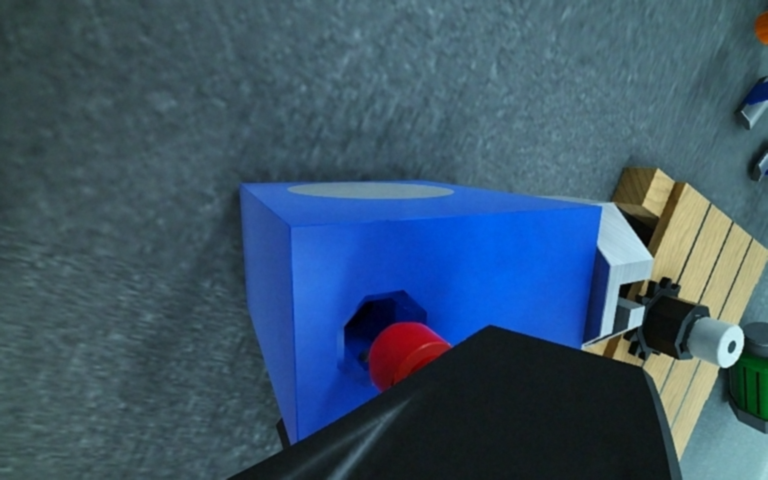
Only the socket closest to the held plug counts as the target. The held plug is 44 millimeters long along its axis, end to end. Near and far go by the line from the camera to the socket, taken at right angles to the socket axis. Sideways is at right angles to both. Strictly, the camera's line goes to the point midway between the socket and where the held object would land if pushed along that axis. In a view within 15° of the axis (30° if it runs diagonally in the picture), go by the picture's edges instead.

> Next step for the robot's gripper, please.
Swing the held plug's rear end 6° closer to the camera, pivoting on its leading end. Then slide it straight in.
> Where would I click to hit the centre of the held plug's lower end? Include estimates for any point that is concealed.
(393, 348)
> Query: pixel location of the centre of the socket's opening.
(383, 339)
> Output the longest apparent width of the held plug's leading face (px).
64 px
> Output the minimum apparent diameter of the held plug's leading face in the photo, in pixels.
45 px
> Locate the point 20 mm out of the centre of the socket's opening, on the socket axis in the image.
(432, 387)
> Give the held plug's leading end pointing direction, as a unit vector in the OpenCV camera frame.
[-0.49, -0.28, 0.83]
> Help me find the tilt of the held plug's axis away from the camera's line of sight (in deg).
45°
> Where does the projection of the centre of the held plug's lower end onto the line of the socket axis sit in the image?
(392, 347)
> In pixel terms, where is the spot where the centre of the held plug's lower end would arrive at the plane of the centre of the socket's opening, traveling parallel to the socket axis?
(385, 339)
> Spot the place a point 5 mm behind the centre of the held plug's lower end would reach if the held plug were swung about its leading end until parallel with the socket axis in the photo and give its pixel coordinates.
(405, 359)
